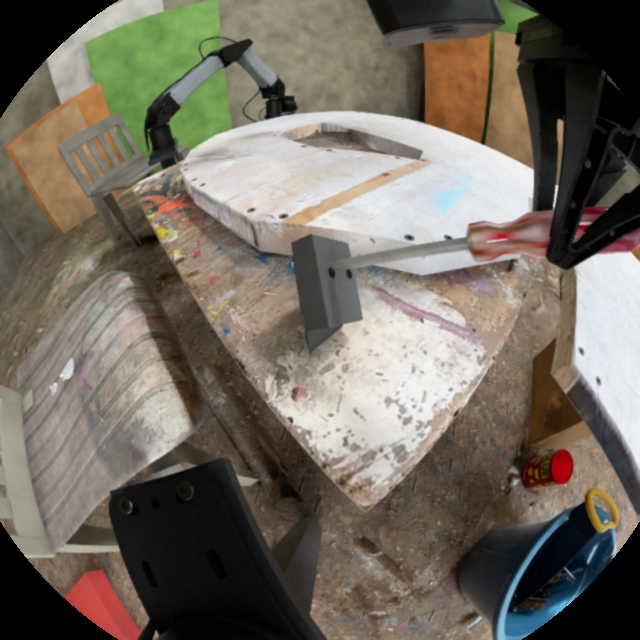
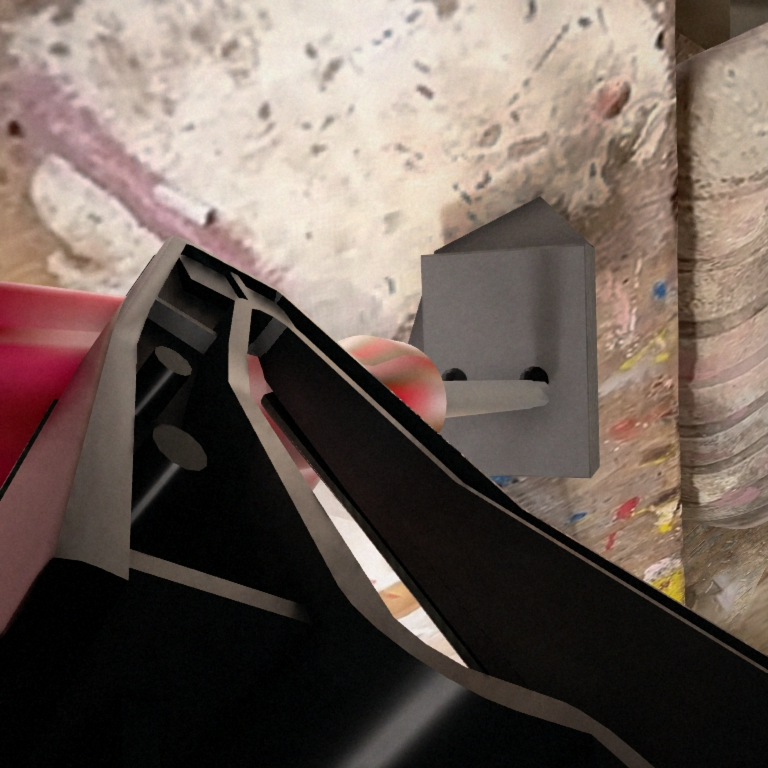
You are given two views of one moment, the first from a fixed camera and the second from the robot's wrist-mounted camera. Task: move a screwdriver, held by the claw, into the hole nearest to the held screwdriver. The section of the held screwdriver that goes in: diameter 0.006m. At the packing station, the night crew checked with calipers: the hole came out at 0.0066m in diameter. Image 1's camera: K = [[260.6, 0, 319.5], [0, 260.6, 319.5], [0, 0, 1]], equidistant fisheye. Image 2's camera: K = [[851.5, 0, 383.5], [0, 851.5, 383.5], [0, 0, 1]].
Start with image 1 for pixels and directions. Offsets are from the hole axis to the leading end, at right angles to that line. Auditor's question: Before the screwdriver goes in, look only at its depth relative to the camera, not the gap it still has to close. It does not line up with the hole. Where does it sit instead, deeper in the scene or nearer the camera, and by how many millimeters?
Nearer the camera, 1.8 mm
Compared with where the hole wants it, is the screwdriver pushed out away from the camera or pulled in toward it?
Pulled in
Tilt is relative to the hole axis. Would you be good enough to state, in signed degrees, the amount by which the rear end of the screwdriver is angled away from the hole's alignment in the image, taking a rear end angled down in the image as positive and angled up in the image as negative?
+5°
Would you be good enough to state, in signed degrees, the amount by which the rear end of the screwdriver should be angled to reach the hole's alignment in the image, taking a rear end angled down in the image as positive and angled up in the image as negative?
-5°
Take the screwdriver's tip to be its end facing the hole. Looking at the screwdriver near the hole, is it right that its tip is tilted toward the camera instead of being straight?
Yes
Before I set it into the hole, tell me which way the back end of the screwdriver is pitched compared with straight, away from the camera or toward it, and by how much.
Away from the camera by 5°
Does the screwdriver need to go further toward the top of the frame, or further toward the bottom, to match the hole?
Further toward the bottom
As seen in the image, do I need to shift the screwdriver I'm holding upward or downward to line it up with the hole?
downward
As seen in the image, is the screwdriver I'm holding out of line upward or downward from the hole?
upward
